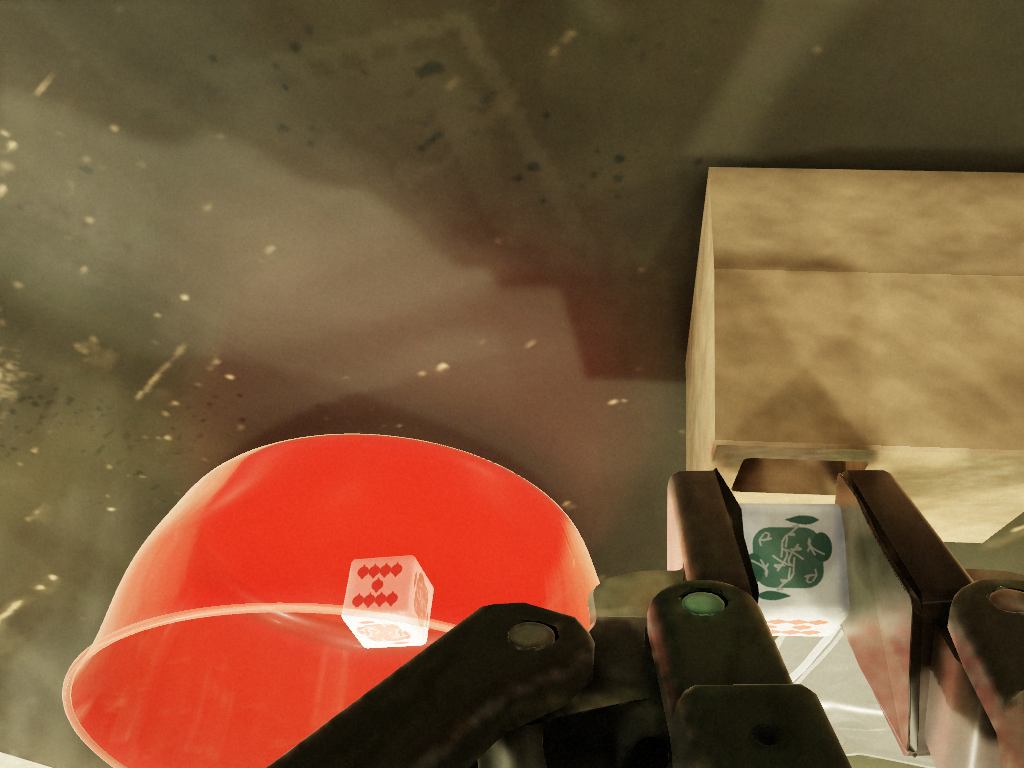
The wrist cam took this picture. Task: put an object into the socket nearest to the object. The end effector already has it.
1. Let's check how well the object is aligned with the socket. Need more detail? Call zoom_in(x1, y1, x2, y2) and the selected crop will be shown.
zoom_in(690, 420, 990, 720)
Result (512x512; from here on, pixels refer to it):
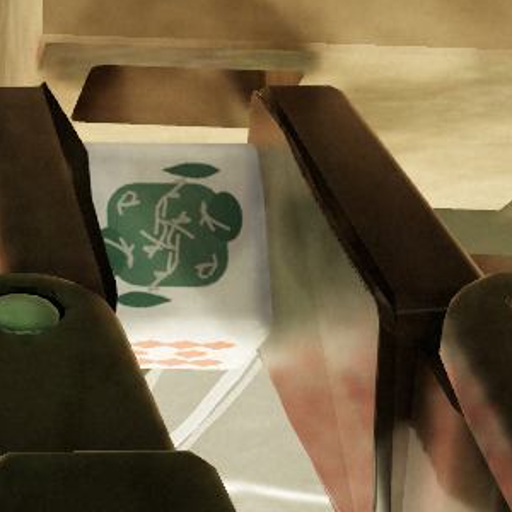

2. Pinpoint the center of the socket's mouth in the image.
(182, 98)

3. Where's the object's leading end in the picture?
(150, 165)

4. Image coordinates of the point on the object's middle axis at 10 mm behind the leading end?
(156, 282)

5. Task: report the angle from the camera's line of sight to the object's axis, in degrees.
74.5°

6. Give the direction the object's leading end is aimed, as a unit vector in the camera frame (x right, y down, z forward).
[0.03, -0.93, 0.37]

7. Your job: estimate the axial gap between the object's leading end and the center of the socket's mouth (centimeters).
0.7 cm

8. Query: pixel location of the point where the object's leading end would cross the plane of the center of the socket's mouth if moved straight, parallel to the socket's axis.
(149, 89)

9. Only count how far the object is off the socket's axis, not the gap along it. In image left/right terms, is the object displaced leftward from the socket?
Yes

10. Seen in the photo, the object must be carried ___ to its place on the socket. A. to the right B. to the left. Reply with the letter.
A

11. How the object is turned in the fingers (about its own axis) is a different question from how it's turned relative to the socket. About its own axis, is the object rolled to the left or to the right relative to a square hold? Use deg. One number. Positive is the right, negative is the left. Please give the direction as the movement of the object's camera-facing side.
-3.7

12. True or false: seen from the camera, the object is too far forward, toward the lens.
True

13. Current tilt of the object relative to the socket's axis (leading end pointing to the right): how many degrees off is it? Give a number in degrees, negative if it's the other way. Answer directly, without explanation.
-1.4

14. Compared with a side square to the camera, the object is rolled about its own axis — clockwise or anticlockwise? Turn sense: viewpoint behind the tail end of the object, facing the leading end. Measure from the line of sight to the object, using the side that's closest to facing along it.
clockwise
